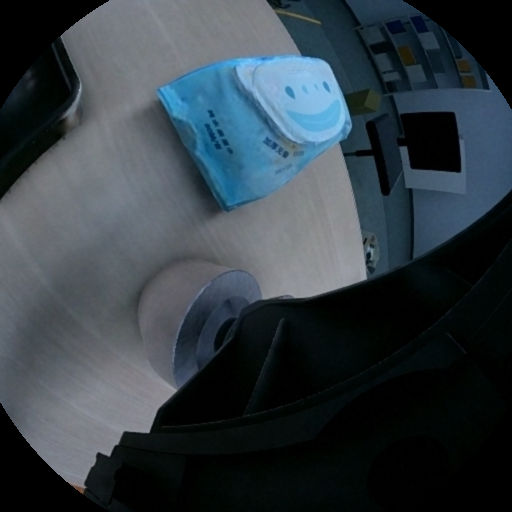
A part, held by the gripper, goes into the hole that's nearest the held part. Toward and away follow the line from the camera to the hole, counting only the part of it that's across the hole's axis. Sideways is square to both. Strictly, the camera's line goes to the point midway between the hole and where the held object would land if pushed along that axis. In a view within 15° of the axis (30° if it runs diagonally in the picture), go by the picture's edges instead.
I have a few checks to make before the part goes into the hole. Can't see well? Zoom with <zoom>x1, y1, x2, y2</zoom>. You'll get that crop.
<zoom>150, 230, 320, 400</zoom>
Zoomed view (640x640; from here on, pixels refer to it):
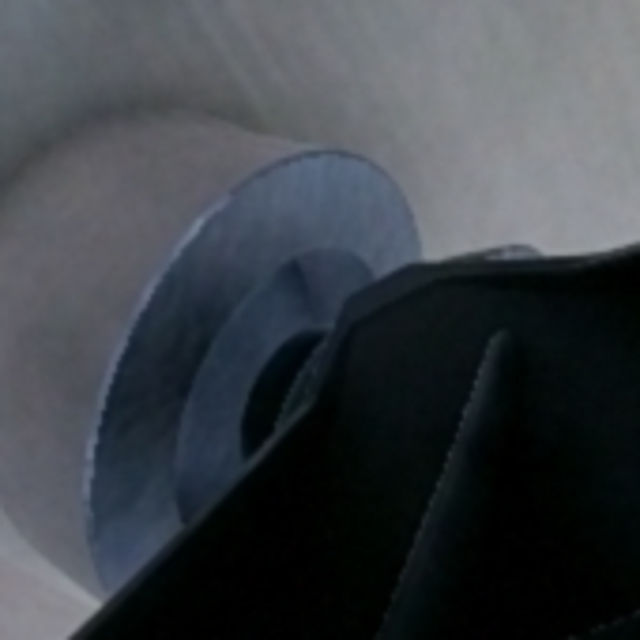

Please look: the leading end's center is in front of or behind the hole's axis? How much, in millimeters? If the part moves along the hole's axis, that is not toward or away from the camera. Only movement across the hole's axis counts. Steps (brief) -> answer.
Leading end at x=308, y=413, hole at x=299, y=415
Gap along the axis ≈ 4.8 mm
Pushed straight in, it lands at x=287, y=404
Its miss has a component of 15.2 px toward the viewer
Scale that way ≈ 2.85 px/mm
Offset = 15.2 / 2.85 = 5.3 mm
So: 5.3 mm in front

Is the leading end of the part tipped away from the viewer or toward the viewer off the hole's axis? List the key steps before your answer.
If it were straight, the part would be seen about 60° from end-on
It's seen about 54° from end-on
Its tail end leans 60 - 54 = 6° toward the viewer, so its leading end points away from the viewer
So: Away
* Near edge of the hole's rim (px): x=197, y=371
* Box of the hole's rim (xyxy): [174, 247, 388, 569]
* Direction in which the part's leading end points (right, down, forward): [-0.82, -0.08, 0.57]
